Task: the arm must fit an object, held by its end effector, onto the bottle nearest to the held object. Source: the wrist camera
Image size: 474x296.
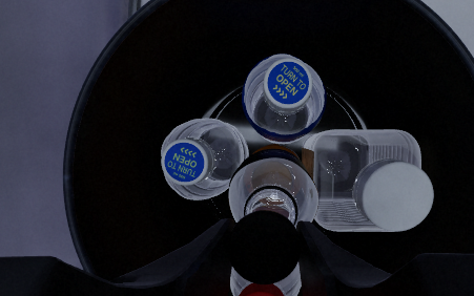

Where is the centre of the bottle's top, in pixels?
(269, 217)
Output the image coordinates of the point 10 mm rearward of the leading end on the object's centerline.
(264, 247)
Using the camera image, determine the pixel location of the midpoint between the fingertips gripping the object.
(264, 216)
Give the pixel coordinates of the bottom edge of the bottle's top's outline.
(269, 240)
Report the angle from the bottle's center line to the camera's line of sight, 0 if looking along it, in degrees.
13
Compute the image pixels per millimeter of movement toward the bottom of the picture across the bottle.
1.8
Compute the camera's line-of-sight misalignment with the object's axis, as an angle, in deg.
6
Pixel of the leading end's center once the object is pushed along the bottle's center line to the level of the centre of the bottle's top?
(268, 225)
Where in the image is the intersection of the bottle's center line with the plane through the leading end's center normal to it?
(266, 234)
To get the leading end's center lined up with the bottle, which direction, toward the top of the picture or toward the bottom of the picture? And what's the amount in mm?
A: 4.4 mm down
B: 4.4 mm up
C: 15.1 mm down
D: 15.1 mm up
B
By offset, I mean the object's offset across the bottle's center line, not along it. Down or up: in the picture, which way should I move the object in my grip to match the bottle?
up
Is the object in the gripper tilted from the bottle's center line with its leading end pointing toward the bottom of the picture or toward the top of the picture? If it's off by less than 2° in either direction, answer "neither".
Down
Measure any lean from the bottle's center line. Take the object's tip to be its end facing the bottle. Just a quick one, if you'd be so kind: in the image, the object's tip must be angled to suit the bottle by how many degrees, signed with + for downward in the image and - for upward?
-12°
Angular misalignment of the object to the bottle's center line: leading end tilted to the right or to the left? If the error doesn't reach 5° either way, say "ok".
ok
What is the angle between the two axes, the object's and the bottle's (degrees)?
12
